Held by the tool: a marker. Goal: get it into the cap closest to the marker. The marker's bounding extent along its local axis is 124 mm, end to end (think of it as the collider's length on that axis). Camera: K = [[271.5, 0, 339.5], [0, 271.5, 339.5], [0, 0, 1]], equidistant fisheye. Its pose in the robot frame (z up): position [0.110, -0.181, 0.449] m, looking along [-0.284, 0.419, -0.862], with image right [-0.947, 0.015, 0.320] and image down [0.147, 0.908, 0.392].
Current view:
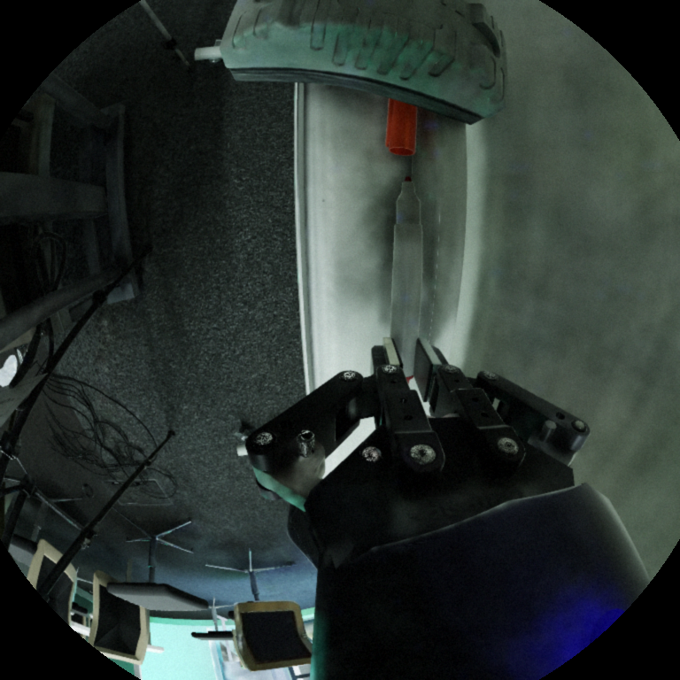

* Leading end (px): (408,176)
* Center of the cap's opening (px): (401,151)
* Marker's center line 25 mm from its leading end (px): (408,217)
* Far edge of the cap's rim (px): (401,154)
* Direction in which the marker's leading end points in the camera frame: [0.01, -0.97, -0.26]
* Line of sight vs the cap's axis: 71.0°
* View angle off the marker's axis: 70.2°
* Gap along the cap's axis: 16.5 mm
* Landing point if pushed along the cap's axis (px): (410,151)
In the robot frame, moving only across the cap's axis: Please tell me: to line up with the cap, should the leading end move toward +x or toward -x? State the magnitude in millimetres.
3.1 mm +x
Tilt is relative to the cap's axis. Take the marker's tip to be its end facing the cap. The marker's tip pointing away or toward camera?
away
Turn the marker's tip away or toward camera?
toward
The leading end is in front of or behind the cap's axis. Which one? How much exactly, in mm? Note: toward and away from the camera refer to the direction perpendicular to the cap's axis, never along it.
2.1 mm in front
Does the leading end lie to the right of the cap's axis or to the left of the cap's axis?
Right
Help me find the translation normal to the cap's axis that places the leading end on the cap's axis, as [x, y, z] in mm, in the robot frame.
[3.1, -0.3, -4.3]
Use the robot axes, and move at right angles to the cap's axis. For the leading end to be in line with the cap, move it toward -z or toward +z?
-z
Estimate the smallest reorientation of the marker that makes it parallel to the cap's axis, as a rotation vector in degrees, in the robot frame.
[-8, 1, -2]
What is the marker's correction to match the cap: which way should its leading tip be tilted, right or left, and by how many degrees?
Right, 5.6 degrees
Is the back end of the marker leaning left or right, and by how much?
Right, 5.6°
